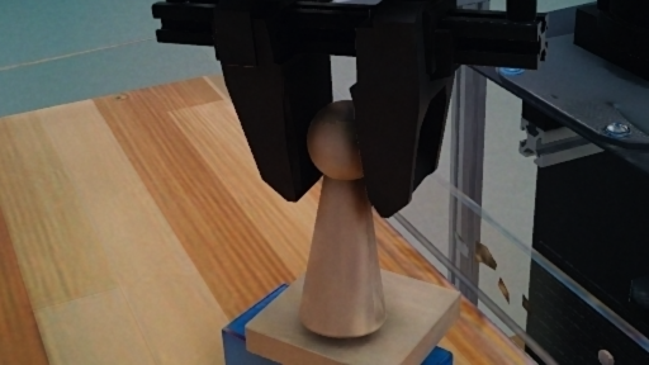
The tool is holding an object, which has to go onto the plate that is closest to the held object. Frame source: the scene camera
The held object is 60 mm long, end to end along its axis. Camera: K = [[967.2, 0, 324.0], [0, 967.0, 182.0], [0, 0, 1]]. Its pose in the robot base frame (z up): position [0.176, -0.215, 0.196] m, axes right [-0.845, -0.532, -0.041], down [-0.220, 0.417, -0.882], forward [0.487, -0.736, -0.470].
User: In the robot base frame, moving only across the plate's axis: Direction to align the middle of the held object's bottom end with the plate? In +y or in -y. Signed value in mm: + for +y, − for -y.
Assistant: -8.0
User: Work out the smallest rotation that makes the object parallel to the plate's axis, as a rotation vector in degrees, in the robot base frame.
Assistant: [-7, -1, 0]
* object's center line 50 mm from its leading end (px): [346, 141]
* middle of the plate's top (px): [354, 308]
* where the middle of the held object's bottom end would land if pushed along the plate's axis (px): [342, 324]
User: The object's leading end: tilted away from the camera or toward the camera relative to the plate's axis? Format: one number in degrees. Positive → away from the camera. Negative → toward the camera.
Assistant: -7
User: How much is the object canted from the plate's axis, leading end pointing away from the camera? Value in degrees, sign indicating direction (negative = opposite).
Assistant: -7
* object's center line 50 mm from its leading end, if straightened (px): [335, 150]
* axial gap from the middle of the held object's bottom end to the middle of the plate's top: 2.6 mm
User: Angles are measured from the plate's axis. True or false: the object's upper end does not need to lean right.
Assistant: true
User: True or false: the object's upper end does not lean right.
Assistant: false
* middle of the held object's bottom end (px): [342, 316]
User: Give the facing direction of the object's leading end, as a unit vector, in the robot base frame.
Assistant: [-0.02, 0.13, -0.99]
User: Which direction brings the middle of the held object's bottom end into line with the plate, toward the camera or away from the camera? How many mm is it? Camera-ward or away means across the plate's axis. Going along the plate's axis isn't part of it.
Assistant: away, 7.3 mm
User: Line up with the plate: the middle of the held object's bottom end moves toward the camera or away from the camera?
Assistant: away
